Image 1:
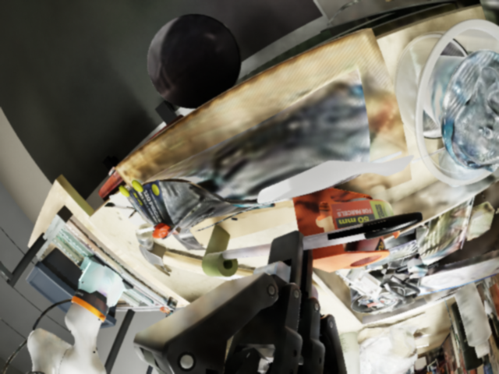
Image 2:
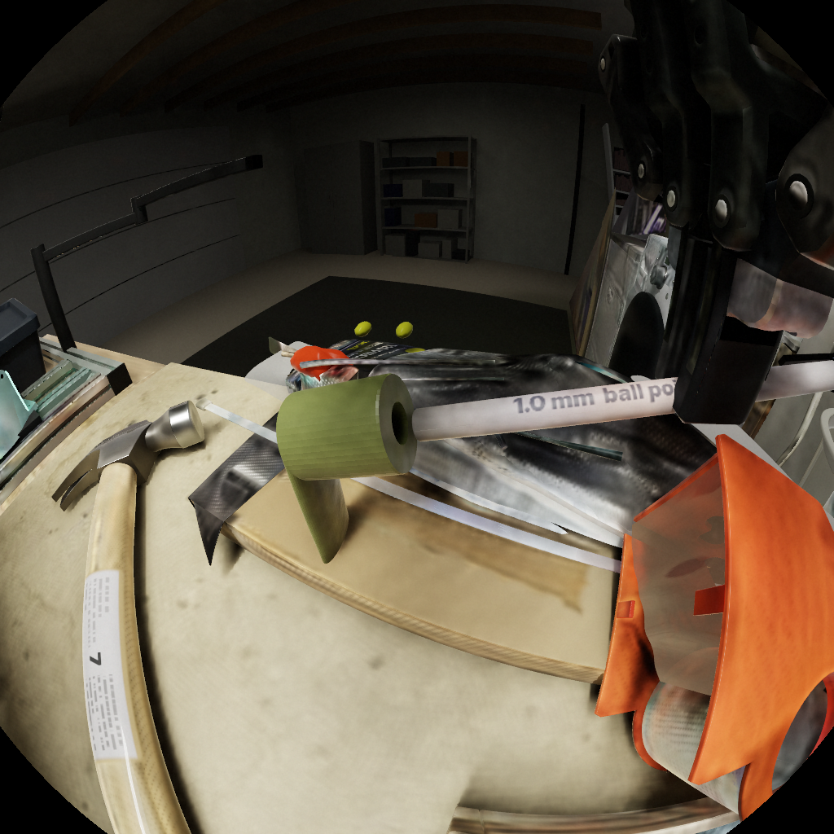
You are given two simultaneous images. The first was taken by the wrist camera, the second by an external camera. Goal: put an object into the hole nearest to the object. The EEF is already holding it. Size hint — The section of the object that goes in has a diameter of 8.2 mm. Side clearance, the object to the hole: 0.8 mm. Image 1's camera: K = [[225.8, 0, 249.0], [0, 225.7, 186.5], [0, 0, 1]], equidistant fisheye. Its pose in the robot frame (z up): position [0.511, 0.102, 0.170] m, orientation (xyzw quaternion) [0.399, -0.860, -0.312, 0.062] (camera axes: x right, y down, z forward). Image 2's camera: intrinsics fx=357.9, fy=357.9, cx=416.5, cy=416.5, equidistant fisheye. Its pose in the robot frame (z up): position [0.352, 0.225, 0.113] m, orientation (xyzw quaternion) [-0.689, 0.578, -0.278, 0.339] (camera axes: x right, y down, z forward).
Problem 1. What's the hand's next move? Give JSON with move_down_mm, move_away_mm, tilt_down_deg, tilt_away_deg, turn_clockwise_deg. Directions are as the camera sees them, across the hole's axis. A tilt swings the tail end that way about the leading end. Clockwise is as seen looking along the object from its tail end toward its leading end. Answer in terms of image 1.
{"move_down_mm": 8.4, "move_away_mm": 1.8, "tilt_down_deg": 0, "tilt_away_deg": -1, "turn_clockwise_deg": 0}
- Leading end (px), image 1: (225, 254)
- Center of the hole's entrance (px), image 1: (227, 264)
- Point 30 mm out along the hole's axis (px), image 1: (250, 262)
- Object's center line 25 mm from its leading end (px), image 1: (244, 252)
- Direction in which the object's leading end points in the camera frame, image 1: [-0.67, 0.30, 0.68]
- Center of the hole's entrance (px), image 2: (400, 423)
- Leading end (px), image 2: (417, 425)
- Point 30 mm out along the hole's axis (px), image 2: (535, 405)
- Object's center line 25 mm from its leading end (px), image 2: (519, 413)
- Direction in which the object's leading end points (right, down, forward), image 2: [-0.94, 0.11, 0.32]
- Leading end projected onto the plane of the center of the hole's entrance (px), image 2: (413, 425)
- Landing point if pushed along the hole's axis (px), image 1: (225, 254)

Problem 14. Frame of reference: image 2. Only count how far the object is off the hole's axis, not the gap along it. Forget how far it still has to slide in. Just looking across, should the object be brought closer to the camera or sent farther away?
closer

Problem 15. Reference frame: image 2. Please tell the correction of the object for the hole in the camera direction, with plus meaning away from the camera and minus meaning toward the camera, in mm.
-8.6 mm

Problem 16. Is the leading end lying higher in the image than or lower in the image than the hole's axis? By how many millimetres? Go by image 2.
0.9 mm lower

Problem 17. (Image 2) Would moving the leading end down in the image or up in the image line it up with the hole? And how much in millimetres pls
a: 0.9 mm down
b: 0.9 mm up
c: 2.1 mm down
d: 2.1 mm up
b
